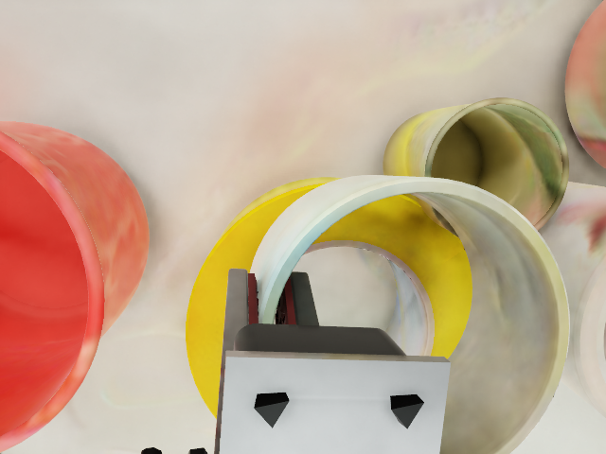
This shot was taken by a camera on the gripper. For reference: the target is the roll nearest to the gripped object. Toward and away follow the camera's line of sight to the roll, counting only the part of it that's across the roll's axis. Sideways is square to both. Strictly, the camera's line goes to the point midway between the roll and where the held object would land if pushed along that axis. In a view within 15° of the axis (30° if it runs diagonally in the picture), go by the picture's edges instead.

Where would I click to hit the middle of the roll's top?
x=339, y=335

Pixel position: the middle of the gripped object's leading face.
x=368, y=296

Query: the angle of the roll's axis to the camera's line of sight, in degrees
22

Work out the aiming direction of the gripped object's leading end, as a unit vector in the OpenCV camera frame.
[-0.15, -0.11, 0.98]

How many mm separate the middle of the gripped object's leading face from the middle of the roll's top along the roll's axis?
32.9 mm

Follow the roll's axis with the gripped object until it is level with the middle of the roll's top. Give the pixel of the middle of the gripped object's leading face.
x=353, y=274

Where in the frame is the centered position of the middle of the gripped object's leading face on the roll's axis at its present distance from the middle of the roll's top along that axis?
x=352, y=366

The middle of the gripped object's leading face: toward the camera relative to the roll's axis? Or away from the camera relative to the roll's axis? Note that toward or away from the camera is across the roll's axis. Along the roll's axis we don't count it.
toward

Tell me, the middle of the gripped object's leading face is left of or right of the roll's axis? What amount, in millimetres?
17.4 mm right

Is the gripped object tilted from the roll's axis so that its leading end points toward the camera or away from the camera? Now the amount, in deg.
1 degree away

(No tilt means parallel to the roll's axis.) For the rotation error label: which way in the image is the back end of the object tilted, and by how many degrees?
Right, 5°

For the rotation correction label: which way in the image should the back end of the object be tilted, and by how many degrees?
Left, 5°
